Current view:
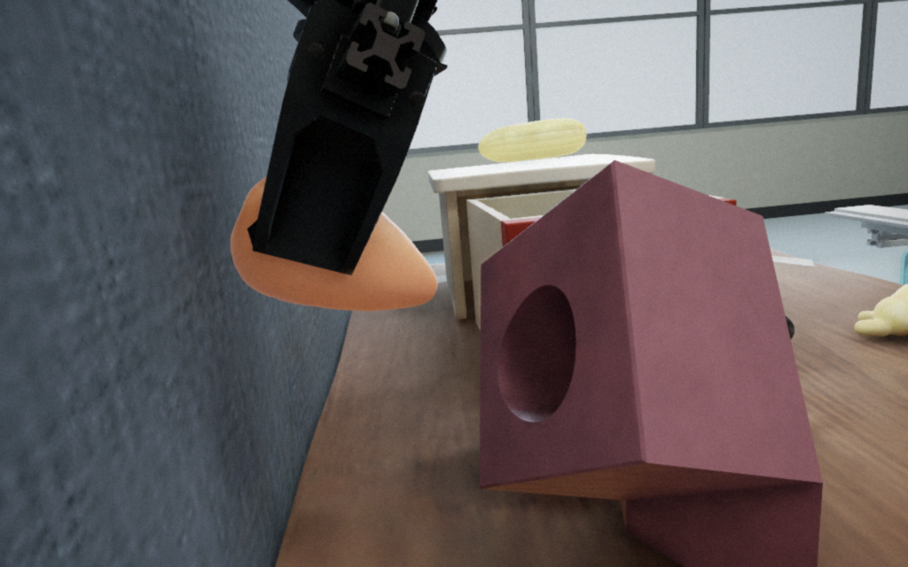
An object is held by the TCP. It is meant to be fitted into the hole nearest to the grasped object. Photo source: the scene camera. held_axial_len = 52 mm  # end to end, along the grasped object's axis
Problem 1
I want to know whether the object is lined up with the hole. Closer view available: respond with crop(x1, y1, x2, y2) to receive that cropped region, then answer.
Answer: crop(150, 37, 680, 567)
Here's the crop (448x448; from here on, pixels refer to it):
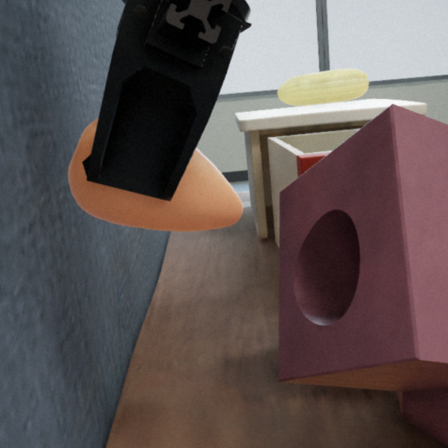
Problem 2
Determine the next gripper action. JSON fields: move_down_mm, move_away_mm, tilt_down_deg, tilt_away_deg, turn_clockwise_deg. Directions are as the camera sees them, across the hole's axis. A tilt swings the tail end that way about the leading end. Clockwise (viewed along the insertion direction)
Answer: {"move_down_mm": 10.6, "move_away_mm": -16.2, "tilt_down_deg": 8, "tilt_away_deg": -2, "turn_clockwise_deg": 0}
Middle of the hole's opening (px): (324, 267)
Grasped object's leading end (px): (240, 214)
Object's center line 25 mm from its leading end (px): (167, 185)
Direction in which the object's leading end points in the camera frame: [0.86, 0.35, 0.36]
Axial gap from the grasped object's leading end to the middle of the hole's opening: 24.0 mm
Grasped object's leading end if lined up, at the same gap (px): (254, 253)
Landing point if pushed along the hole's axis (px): (305, 229)
